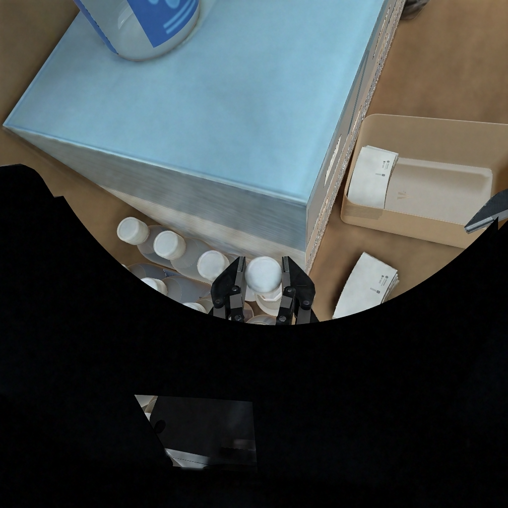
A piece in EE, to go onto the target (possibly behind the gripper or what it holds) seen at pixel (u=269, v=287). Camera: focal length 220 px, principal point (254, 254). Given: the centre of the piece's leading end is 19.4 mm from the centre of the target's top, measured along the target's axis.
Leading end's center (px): (263, 277)
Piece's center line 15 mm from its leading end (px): (263, 274)
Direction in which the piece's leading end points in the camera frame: [0.07, 0.31, 0.95]
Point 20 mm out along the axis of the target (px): (265, 284)
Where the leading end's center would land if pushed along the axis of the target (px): (267, 280)
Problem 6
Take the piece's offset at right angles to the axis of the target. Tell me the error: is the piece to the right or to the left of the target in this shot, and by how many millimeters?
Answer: To the left, 1.8 millimeters
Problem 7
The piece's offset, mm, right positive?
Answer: -1.8 mm
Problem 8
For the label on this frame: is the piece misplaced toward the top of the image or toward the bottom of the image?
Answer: Top
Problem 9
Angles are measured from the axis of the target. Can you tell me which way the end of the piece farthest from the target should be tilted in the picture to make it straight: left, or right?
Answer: Left
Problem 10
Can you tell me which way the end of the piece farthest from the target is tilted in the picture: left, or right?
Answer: Right
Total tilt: 8.8 degrees
